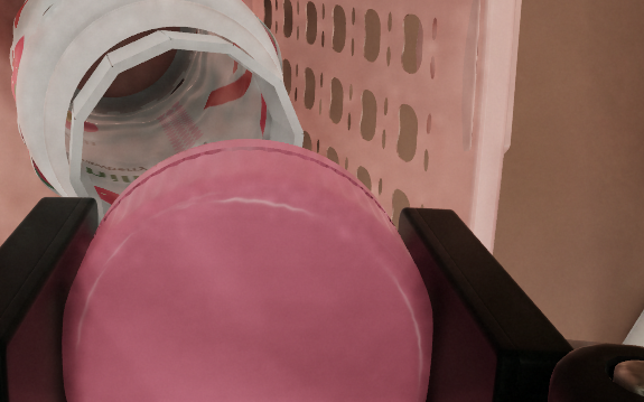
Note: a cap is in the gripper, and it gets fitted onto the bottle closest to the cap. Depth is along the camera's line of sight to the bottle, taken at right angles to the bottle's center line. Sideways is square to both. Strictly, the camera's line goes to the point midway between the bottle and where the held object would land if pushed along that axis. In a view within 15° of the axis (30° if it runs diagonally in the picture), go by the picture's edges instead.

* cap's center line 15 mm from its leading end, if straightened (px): [278, 358]
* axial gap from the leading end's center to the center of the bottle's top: 20.7 mm
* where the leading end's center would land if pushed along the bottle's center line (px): [216, 236]
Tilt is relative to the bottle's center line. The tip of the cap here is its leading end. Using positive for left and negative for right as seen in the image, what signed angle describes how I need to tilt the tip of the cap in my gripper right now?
11°
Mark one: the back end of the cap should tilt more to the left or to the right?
right
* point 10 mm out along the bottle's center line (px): [202, 176]
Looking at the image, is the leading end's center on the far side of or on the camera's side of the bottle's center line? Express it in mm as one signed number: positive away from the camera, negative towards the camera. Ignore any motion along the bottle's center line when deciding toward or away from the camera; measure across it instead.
12.8
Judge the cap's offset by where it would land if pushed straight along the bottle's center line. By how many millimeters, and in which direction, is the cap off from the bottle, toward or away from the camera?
12.8 mm away from the camera
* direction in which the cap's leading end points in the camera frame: [-0.04, -0.24, 0.97]
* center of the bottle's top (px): [191, 157]
